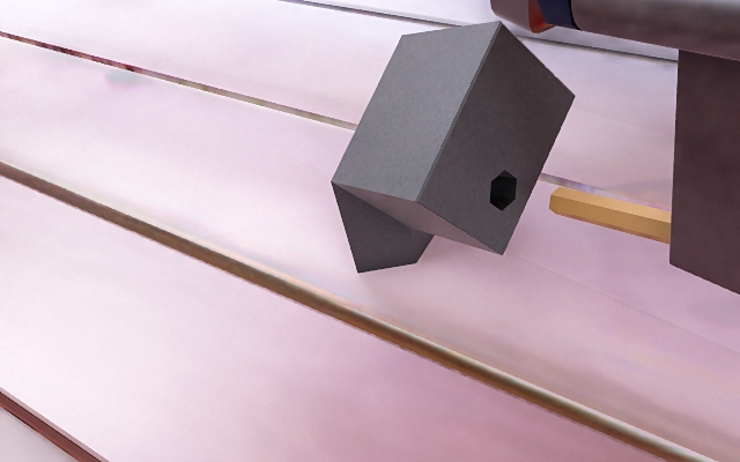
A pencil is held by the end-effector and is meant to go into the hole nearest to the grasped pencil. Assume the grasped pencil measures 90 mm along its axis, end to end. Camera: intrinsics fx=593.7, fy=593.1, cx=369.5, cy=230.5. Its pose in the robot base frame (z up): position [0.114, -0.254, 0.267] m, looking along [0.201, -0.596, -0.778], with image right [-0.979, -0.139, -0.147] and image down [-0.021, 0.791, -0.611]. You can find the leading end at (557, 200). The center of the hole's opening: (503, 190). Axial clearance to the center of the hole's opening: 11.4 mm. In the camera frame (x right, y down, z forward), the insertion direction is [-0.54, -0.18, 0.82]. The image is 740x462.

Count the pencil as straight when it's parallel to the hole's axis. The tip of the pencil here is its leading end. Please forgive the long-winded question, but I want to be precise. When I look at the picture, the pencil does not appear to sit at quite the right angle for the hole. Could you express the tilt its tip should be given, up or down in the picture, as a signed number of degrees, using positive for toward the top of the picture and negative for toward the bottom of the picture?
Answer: -3°
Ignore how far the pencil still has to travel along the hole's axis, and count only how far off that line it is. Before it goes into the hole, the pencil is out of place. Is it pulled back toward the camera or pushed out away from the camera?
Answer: Pushed out
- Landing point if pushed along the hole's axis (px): (520, 193)
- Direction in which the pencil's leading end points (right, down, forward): [-0.58, -0.24, 0.78]
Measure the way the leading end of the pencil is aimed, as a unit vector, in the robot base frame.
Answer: [0.73, -0.58, -0.37]
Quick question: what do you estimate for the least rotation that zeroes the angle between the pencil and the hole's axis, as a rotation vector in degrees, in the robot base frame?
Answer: [3, 4, 0]
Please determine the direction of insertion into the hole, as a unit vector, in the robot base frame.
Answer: [0.70, -0.56, -0.45]
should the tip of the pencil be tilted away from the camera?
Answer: yes
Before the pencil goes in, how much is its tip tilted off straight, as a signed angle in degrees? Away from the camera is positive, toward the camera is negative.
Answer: -3°
